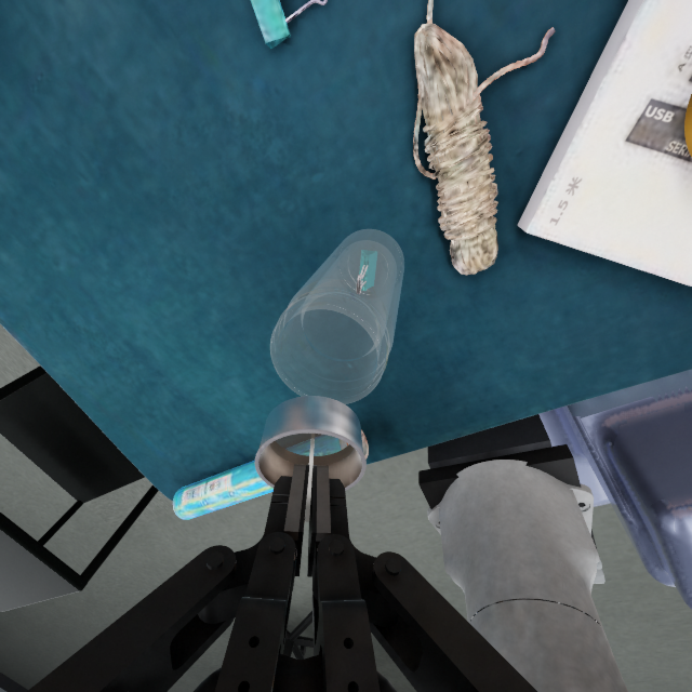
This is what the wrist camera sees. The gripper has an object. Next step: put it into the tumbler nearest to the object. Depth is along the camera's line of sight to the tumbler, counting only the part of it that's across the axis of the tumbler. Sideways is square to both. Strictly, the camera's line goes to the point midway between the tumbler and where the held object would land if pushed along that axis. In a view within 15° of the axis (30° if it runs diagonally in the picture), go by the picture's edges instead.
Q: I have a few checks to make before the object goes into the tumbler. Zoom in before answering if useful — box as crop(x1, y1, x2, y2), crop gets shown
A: crop(110, 160, 500, 550)
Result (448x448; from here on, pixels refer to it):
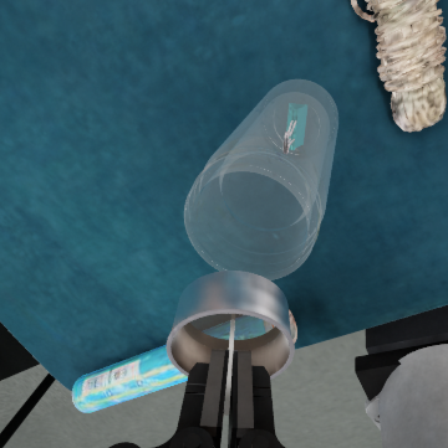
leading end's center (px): (233, 309)
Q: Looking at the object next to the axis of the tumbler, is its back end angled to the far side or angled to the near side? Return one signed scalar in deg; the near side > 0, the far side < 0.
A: -4.8
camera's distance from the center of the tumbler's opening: 19.2 cm
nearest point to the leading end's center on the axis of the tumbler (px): (234, 256)
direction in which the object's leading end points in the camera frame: [-0.02, -0.60, 0.80]
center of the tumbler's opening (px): (247, 227)
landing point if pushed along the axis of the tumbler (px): (246, 277)
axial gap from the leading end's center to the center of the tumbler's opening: 23.8 mm
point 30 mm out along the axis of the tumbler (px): (230, 264)
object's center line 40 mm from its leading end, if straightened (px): (204, 383)
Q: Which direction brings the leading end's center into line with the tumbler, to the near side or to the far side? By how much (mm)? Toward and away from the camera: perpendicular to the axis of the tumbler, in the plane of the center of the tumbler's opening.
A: near side, 26.6 mm
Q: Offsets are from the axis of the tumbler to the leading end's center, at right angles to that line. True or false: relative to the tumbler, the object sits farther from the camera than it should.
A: True
